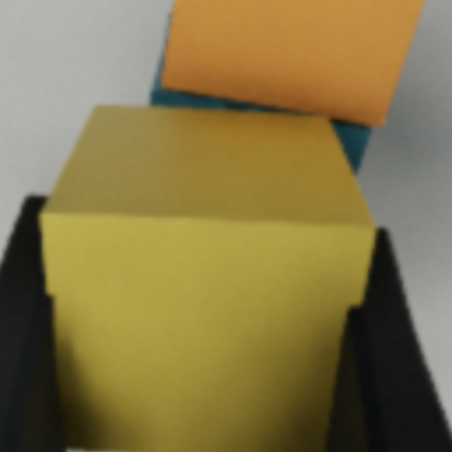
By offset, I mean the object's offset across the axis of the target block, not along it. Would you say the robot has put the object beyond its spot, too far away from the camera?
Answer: No
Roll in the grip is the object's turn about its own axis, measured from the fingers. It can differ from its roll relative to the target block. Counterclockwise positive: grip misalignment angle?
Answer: +2°
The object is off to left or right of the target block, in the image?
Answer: Left
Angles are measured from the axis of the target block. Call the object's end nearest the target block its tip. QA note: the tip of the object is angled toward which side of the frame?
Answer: Left
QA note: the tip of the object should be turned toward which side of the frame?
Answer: Right
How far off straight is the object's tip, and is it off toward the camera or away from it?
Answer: 9°, away from the camera
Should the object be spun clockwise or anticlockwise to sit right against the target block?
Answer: clockwise
